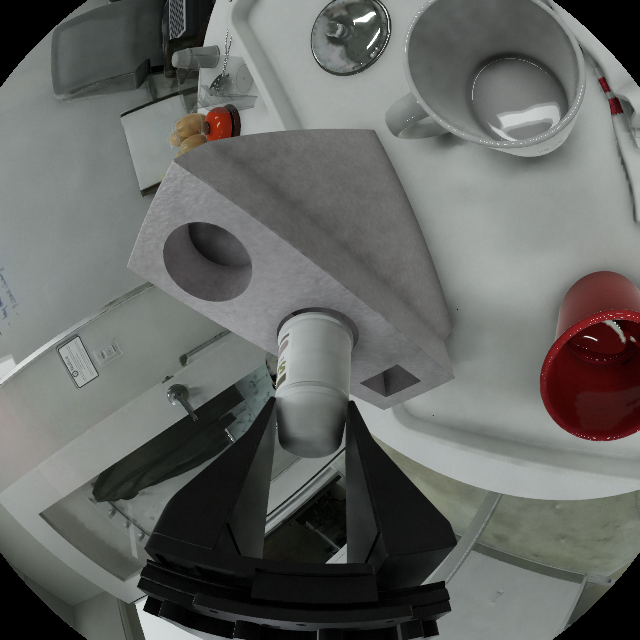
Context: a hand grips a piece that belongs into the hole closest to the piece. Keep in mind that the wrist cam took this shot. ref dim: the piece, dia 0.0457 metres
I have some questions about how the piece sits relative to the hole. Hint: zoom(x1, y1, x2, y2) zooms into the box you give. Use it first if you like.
zoom(200, 260, 460, 520)
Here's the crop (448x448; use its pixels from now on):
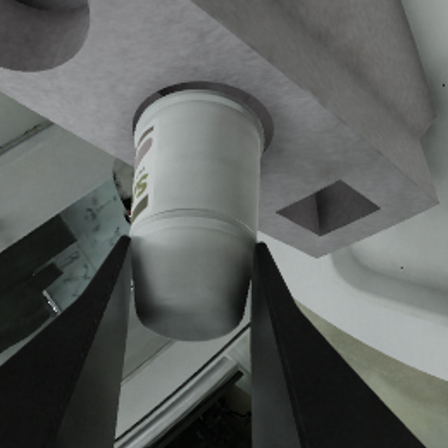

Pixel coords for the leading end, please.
x=199, y=139

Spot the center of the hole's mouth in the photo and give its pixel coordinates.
x=202, y=132

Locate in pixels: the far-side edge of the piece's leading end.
x=197, y=182

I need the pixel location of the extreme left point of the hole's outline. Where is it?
x=132, y=129

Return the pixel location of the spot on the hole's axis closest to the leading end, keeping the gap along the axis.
x=202, y=139

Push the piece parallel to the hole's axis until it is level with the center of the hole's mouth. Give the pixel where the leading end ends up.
x=199, y=132

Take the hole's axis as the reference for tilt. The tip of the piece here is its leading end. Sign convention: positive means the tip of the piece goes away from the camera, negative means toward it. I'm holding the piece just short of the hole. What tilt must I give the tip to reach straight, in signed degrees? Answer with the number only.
-7.2

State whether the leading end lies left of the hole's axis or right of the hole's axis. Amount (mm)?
left, 1.1 mm

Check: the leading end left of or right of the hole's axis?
left
